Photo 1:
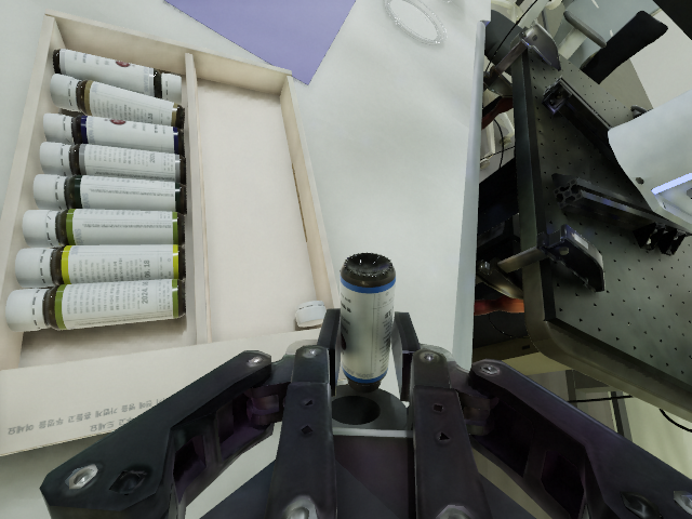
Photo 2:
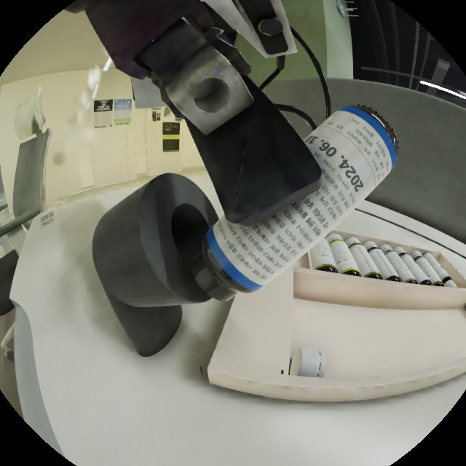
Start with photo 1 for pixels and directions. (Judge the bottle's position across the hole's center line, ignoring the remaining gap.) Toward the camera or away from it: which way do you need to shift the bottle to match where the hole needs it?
Toward
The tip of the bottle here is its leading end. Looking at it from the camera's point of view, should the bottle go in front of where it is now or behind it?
front
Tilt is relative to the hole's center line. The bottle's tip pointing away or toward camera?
away
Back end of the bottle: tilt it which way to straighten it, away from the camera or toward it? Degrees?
Away from the camera, 25°
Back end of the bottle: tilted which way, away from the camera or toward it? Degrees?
Toward the camera, 25°
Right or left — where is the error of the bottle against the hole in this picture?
Right
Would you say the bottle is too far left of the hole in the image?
No
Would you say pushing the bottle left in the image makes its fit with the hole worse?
No
